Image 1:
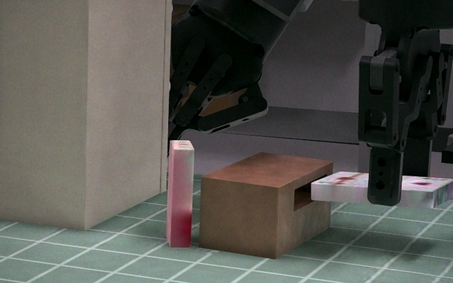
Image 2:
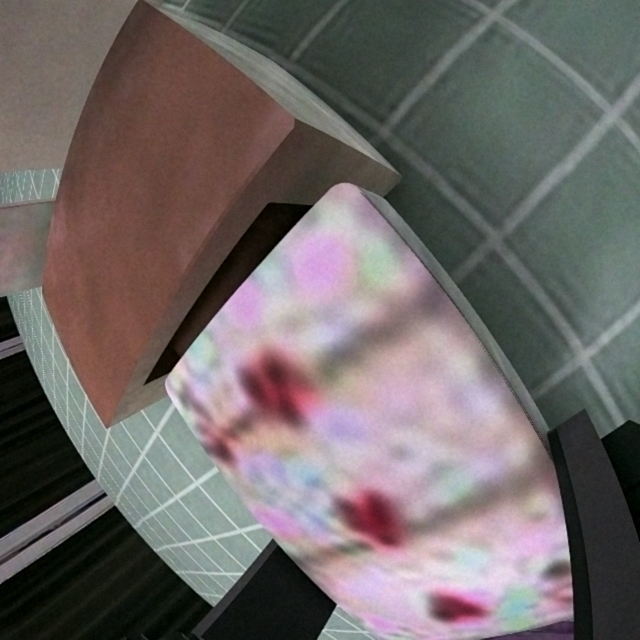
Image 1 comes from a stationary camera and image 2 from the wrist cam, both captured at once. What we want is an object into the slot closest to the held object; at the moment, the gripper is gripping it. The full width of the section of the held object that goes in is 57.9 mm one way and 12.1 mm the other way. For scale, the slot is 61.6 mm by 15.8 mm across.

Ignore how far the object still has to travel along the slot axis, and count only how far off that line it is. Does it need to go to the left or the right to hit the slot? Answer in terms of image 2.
left
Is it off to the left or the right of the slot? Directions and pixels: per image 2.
right
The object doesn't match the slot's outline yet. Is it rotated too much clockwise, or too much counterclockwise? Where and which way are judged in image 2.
It's rotated too much clockwise.
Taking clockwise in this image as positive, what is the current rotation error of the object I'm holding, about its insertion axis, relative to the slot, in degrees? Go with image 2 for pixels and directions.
+2°
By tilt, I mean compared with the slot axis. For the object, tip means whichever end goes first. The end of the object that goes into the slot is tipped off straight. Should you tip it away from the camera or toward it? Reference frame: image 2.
toward
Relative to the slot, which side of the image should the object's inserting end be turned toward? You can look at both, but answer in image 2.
Left
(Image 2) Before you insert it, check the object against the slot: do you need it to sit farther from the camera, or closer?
Farther
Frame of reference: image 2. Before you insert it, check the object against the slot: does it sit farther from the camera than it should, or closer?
Closer
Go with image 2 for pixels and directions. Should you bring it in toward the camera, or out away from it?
Out away from it
